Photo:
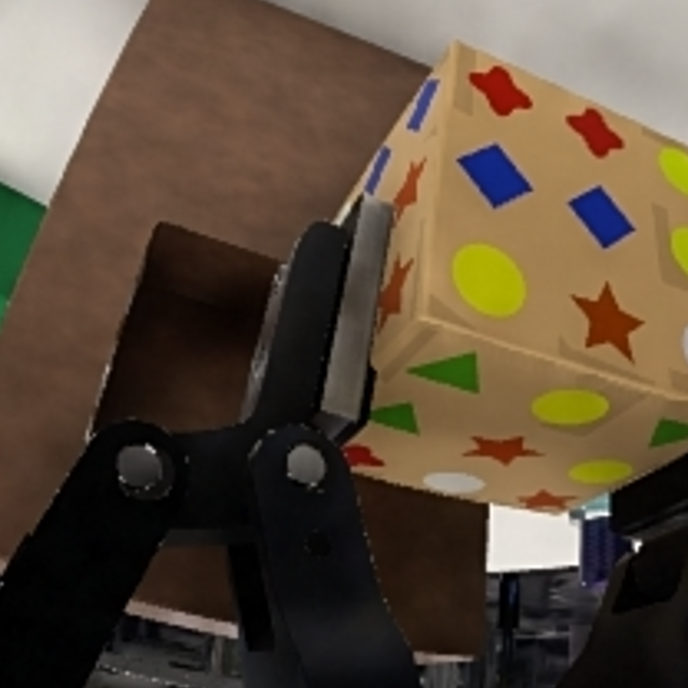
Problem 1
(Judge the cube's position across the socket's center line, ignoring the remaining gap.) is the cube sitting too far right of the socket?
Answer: yes

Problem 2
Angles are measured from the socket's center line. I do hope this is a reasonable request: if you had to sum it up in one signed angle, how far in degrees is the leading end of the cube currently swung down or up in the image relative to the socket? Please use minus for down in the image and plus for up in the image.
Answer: -2.1°

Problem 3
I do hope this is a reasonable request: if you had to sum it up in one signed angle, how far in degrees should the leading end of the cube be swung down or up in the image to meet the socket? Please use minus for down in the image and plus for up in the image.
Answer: +2.1°

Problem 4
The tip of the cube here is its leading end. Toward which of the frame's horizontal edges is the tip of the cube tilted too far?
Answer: Toward the bottom edge

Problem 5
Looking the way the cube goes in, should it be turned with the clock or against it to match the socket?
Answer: Against it

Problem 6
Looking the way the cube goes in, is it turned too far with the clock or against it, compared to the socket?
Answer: With it
